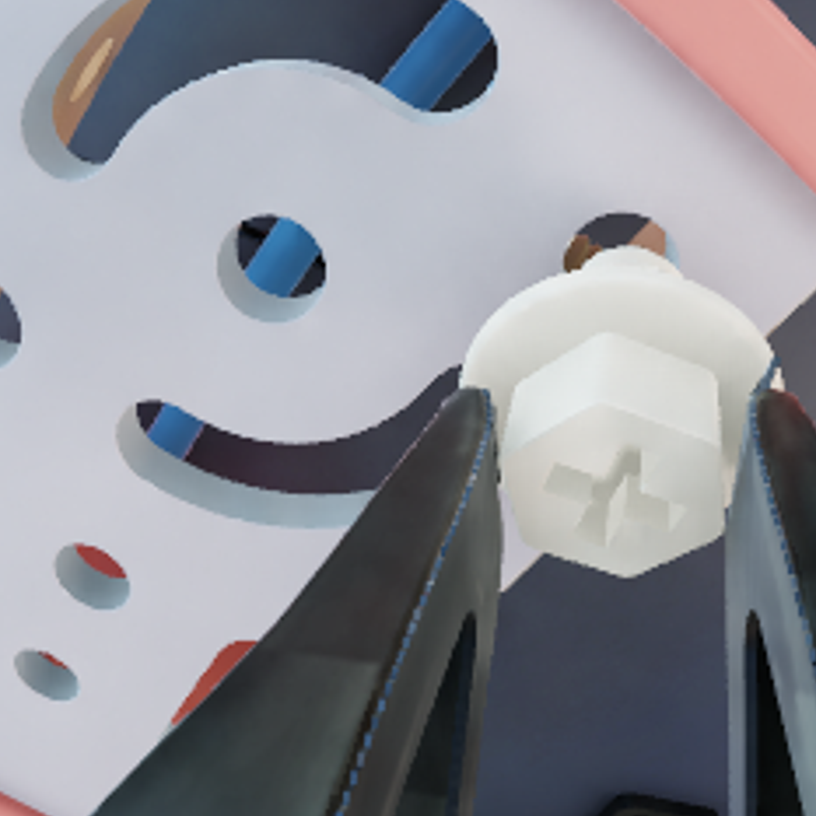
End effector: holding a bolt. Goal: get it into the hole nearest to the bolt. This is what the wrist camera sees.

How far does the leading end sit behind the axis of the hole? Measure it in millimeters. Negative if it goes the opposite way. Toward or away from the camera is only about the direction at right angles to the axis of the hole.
0.4

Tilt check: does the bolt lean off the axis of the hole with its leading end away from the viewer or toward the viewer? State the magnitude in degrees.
Toward, 6 deg

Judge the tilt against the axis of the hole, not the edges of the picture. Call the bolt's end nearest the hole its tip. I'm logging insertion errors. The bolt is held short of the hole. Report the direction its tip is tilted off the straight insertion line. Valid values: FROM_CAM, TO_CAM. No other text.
TO_CAM

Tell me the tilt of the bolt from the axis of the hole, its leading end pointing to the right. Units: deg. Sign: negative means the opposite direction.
11

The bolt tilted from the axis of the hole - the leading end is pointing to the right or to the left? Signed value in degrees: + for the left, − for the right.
-11

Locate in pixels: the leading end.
[627, 287]

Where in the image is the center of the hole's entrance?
[620, 267]

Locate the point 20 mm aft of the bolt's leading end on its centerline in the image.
[619, 380]

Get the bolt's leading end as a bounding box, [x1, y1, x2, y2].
[576, 242, 678, 329]

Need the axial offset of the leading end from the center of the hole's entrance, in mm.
6.3 mm

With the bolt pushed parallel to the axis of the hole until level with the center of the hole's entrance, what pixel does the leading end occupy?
[621, 270]

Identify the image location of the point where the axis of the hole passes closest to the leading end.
[626, 284]
